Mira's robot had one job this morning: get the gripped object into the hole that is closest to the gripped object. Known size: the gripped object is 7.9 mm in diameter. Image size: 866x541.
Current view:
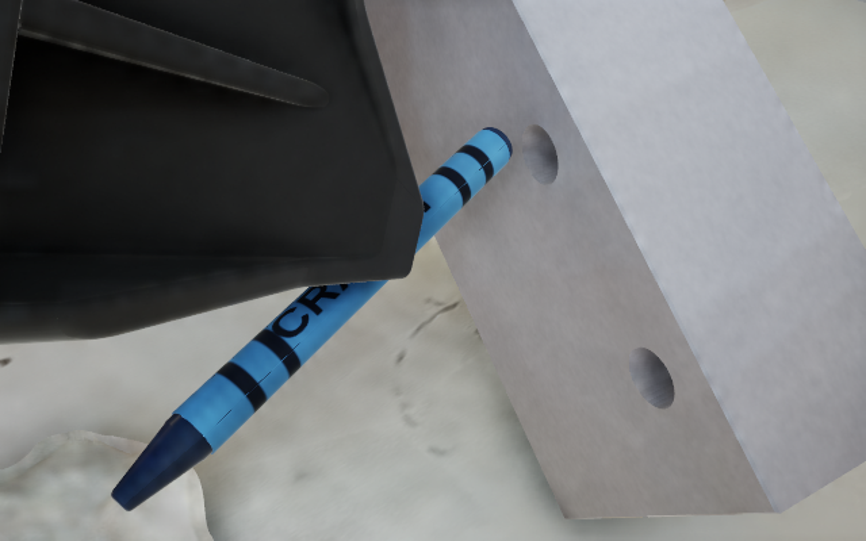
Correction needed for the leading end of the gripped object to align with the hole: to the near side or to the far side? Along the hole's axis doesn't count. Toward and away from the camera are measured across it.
near side
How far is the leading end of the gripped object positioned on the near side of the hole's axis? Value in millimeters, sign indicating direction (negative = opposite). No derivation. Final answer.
-2.8
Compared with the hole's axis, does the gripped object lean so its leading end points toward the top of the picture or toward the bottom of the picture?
up
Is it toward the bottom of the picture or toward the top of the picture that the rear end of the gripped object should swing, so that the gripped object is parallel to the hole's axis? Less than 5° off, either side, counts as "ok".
up
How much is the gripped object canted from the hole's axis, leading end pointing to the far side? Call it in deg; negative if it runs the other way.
+15
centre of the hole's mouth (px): (539, 154)
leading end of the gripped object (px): (496, 143)
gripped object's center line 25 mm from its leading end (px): (414, 222)
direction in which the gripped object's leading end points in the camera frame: [0.60, -0.61, 0.51]
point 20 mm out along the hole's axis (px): (445, 186)
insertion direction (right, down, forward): [0.87, -0.33, 0.36]
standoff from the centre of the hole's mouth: 6.2 mm
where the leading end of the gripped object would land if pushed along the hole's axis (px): (525, 134)
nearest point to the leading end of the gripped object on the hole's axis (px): (511, 164)
